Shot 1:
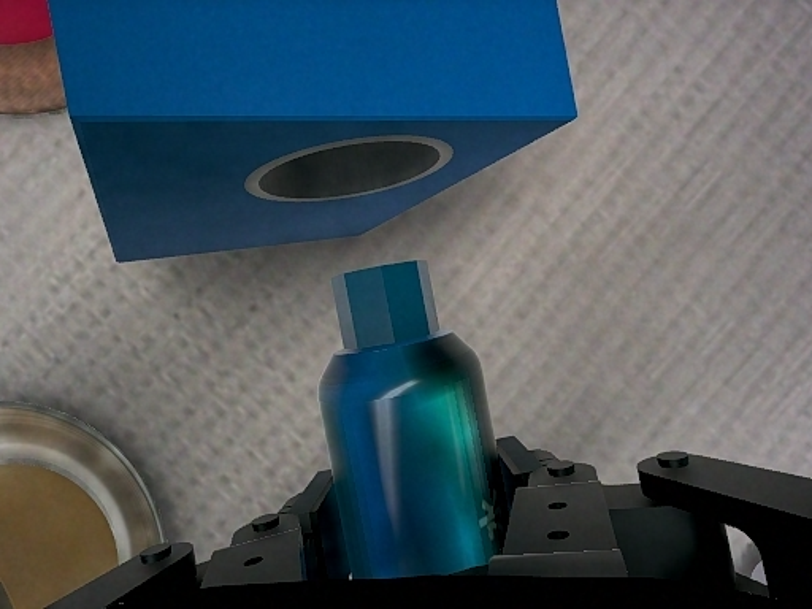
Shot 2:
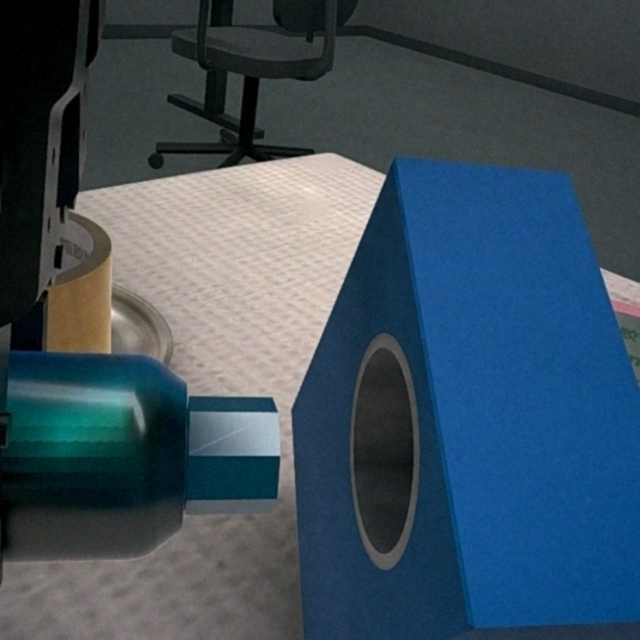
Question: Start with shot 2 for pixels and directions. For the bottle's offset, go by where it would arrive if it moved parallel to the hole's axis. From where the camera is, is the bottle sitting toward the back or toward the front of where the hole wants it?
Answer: front
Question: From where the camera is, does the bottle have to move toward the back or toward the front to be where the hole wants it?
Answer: back
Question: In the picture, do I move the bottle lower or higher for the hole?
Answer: Move it higher in the picture.
